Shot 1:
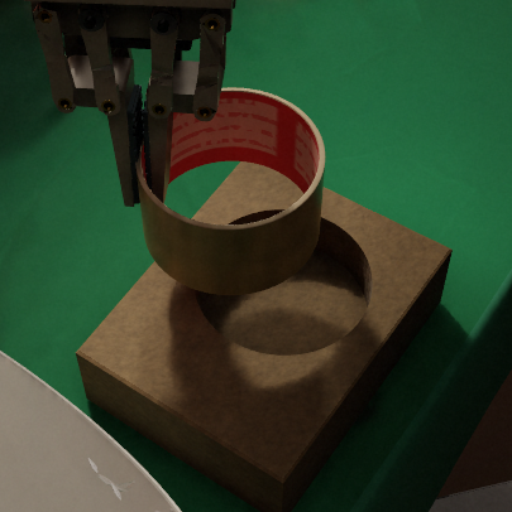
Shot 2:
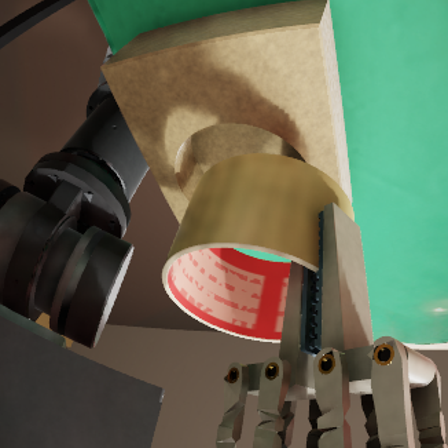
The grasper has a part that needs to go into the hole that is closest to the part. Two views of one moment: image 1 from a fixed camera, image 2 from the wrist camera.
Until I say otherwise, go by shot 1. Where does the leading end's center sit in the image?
(230, 223)
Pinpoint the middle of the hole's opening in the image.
(281, 279)
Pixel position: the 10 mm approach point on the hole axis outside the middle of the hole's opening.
(282, 267)
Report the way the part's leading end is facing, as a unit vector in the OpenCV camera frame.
[0.13, 0.60, 0.79]
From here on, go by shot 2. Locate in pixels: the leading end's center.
(272, 216)
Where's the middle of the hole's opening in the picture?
(242, 184)
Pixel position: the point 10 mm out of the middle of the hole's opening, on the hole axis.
(238, 195)
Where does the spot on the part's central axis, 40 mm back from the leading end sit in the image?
(257, 285)
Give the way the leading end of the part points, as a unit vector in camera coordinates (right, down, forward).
[0.11, -0.78, 0.61]
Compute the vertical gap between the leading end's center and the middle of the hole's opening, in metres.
0.0315 m
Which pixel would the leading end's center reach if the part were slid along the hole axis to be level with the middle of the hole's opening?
(282, 175)
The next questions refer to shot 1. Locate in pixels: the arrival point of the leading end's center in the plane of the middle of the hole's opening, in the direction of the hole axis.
(231, 262)
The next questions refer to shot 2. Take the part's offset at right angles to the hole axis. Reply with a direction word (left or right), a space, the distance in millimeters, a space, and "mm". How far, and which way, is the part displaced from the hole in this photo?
right 20.4 mm
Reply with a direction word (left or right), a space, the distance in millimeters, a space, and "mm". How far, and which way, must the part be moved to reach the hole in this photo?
left 20.4 mm
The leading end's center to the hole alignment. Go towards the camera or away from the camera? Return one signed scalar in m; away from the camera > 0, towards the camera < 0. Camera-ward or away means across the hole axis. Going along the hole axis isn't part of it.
0.0155
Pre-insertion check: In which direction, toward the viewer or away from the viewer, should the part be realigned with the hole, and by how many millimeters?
Away from the viewer, 15.5 mm
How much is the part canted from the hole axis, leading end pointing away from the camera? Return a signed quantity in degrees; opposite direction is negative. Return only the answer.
-1
